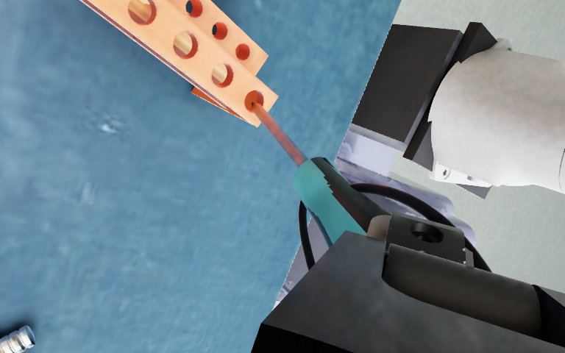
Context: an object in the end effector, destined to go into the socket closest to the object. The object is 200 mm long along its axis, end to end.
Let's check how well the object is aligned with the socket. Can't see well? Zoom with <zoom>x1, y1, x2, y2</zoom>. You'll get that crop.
<zoom>200, 60, 300, 160</zoom>
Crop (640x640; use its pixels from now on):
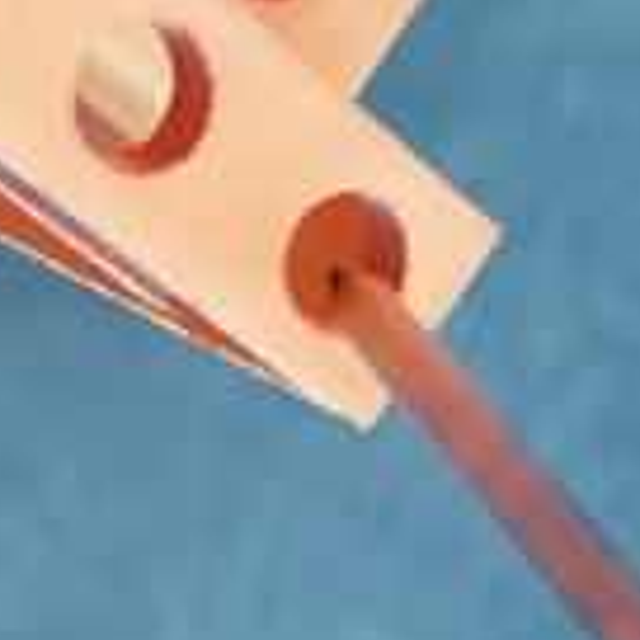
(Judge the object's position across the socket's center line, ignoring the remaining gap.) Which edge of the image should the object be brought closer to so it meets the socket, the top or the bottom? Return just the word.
top
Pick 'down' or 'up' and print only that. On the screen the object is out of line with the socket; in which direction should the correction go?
up
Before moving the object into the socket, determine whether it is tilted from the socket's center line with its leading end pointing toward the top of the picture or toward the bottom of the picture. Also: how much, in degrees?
Up, 10°
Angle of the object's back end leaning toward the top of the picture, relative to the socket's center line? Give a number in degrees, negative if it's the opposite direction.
-10
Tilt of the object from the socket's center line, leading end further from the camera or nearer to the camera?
Further
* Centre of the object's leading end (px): (338, 277)
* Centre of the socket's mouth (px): (348, 263)
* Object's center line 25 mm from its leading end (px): (416, 370)
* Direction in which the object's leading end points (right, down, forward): [-0.31, -0.45, 0.84]
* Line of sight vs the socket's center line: 32°
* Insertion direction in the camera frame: [-0.54, -0.35, 0.76]
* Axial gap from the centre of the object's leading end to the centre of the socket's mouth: 0.8 mm
